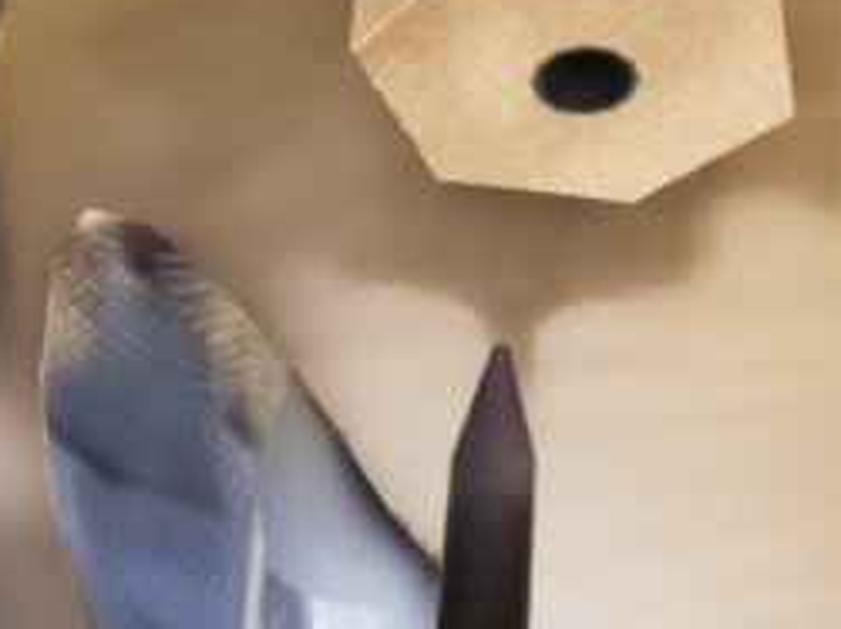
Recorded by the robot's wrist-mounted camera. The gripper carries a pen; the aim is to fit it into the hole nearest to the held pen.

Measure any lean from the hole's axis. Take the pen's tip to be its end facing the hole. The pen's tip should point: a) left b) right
a

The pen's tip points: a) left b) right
b

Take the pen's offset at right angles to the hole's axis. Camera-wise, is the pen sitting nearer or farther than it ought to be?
farther

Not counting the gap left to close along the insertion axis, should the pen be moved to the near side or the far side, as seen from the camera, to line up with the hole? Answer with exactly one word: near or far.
near

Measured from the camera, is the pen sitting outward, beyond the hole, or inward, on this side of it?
Outward

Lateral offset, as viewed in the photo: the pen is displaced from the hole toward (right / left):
Left

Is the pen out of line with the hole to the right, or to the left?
left

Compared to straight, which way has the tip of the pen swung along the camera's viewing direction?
Toward the camera
